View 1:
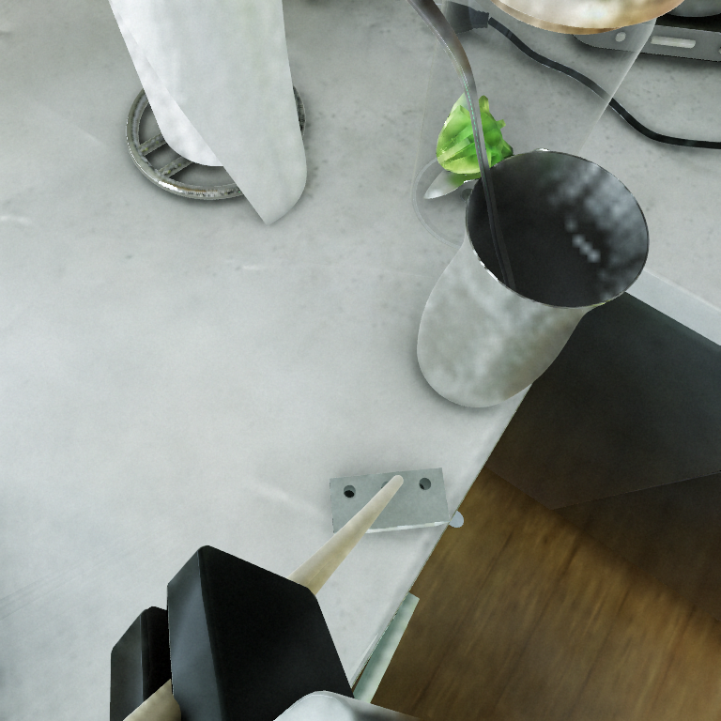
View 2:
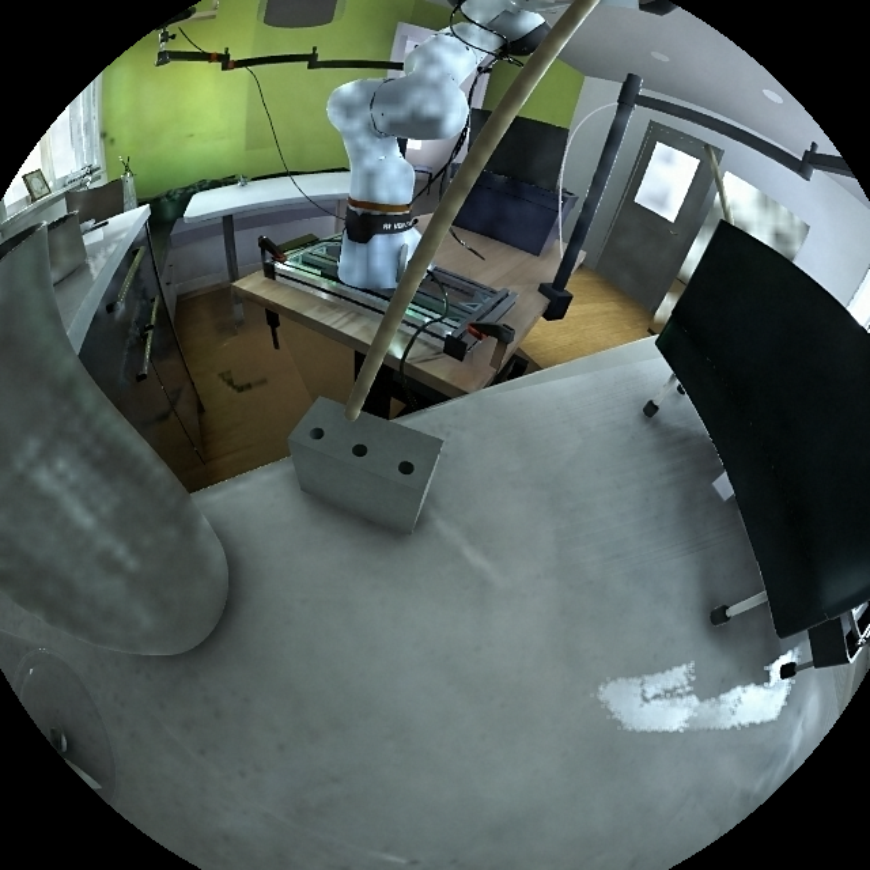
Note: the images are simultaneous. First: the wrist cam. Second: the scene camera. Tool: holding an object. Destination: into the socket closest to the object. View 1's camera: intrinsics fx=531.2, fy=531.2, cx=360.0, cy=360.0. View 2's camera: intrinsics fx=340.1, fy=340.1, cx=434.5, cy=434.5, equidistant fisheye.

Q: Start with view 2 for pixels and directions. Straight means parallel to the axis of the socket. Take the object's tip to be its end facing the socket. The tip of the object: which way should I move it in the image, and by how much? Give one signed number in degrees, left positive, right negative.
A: -17°

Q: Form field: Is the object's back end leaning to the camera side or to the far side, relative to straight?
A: The back end leans 5° to the far side.

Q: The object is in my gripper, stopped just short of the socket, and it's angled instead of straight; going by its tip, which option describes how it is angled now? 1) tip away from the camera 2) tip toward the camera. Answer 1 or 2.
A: 2

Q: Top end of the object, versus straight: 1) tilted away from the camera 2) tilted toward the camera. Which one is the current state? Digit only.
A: 1

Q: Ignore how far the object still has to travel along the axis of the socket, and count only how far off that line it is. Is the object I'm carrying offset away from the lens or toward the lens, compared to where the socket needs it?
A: It's offset away from the lens.

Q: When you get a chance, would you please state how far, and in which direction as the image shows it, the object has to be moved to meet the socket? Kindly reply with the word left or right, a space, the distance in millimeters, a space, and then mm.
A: right 4.1 mm

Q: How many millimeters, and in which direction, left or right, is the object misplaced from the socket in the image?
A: 4.1 mm, left

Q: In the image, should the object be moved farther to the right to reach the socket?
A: Yes
